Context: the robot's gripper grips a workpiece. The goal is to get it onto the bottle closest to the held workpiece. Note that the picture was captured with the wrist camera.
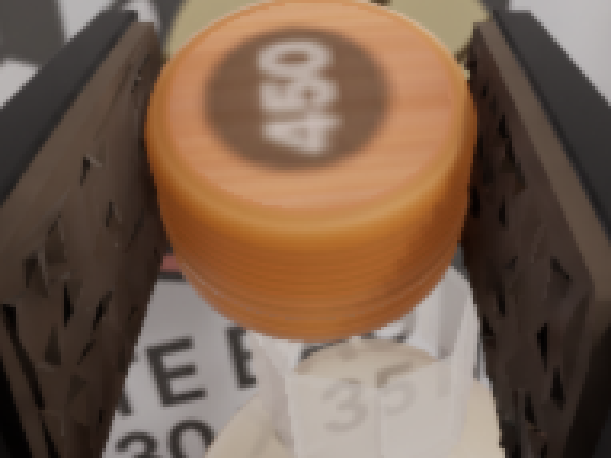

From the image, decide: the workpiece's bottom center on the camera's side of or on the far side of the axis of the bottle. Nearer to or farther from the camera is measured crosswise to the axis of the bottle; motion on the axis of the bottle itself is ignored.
far side

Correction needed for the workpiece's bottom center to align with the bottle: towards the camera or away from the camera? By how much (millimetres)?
towards, 5 mm

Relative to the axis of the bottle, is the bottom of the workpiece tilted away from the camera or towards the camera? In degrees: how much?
away, 18°

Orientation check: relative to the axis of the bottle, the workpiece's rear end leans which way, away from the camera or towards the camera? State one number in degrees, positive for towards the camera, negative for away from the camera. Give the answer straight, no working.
18

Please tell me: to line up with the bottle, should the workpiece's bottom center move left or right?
right

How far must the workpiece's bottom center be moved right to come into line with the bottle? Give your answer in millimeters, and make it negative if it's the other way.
5
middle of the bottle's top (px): (364, 308)
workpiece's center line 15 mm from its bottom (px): (310, 120)
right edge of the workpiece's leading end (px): (459, 204)
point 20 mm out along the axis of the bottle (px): (356, 158)
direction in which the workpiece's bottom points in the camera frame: [0.00, 0.63, 0.78]
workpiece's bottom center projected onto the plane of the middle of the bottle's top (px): (321, 282)
